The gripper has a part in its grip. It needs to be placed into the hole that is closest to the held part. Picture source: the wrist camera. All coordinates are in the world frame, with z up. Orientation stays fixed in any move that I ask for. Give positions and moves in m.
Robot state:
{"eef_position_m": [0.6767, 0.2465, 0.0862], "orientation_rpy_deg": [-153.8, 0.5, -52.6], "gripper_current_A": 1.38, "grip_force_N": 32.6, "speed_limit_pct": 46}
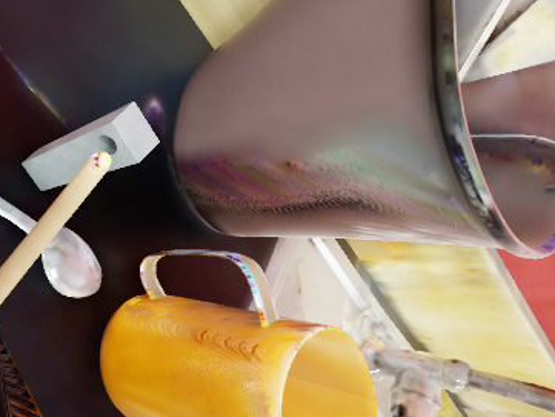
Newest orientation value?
[-153.8, 0.5, -52.6]
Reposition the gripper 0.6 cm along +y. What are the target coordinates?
[0.6767, 0.2525, 0.0862]
